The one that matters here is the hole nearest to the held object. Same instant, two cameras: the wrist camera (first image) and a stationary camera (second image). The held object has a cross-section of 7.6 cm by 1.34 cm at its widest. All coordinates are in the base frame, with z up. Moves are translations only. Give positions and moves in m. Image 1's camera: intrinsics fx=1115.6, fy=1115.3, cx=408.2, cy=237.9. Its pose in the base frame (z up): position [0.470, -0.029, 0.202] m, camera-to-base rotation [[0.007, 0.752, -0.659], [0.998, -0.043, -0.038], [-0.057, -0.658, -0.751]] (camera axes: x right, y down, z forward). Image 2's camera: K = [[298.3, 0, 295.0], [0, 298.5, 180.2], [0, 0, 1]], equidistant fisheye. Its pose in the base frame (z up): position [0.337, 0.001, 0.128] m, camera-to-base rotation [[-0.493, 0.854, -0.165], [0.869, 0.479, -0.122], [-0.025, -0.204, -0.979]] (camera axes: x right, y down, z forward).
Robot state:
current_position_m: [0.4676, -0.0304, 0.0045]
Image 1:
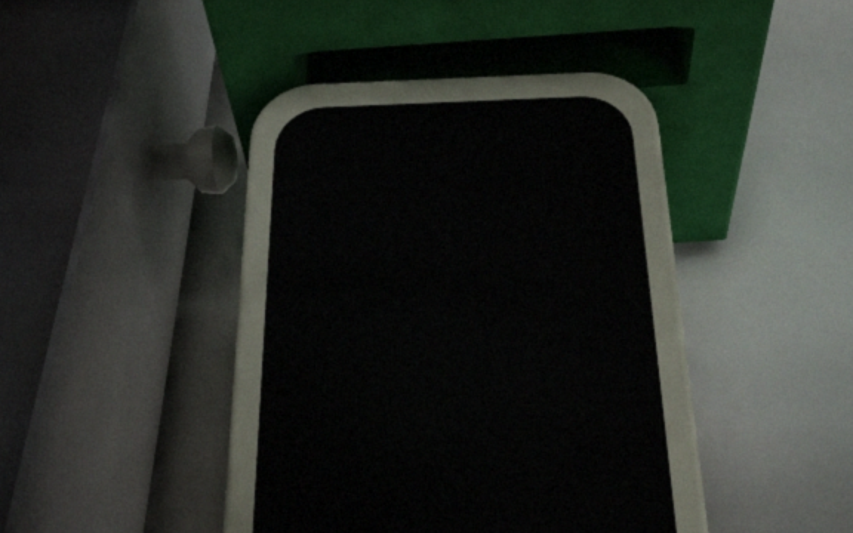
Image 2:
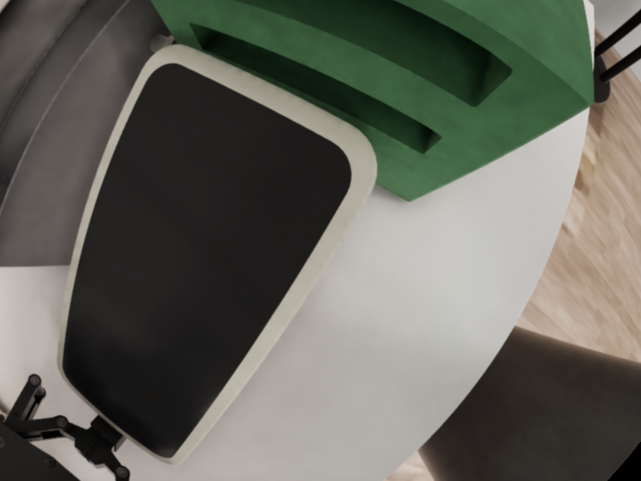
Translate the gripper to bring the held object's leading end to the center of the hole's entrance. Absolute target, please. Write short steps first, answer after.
Now at [0.4676, -0.0304, 0.0045]
Move by [-0.0055, 0.0084, 0.0015]
x: 0.4676 - 0.0055 = 0.4621
y: -0.0304 + 0.0084 = -0.0220
z: 0.0045 + 0.0015 = 0.0060
=> [0.4621, -0.0220, 0.0060]
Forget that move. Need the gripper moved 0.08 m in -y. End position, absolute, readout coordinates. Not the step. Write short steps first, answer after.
Now at [0.4676, -0.0304, 0.0045]
Move by [0.0000, -0.0800, 0.0000]
x: 0.4676 + 0.0000 = 0.4676
y: -0.0304 - 0.0800 = -0.1104
z: 0.0045 + 0.0000 = 0.0045
=> [0.4676, -0.1104, 0.0045]
